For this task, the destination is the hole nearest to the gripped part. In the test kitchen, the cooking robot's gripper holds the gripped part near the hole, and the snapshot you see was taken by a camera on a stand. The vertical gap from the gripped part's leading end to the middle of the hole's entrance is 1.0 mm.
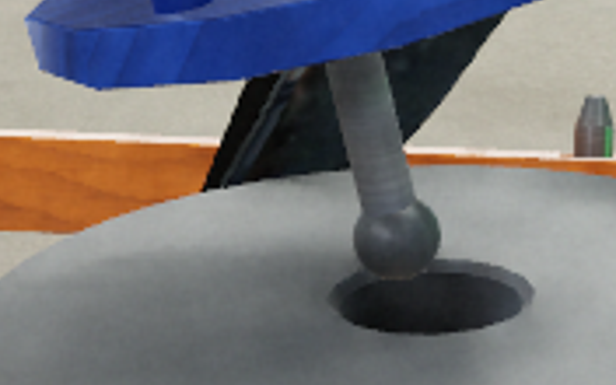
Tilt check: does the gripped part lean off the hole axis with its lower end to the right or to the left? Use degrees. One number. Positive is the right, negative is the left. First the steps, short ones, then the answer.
Lower end at (406, 276)
20 mm back along its center line: (356, 72)
If it were straight, that would be at (404, 67)
The difference has a component of 48.2 px to the left
At about 11.4 px/mm, that's 48.2 / 11.4 = 4.2 mm
Its top leans asin(4.2 / 20) = 12° that way, so its lower end points to the right
So: 12
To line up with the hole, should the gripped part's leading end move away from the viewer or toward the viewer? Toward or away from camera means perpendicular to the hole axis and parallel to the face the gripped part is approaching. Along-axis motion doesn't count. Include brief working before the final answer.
Lower end at (406, 276), hole at (431, 295)
Gap along the axis ≈ 1.0 mm
Pushed straight in, it lands at (406, 286)
Its miss has a component of 9.9 px away from the viewer
Scale that way ≈ 4.04 px/mm
Offset = 9.9 / 4.04 = 2.5 mm
So: Toward
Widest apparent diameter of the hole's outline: 193 px
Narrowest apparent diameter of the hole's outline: 71 px
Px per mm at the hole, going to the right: 11.1
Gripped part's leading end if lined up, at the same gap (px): (431, 285)
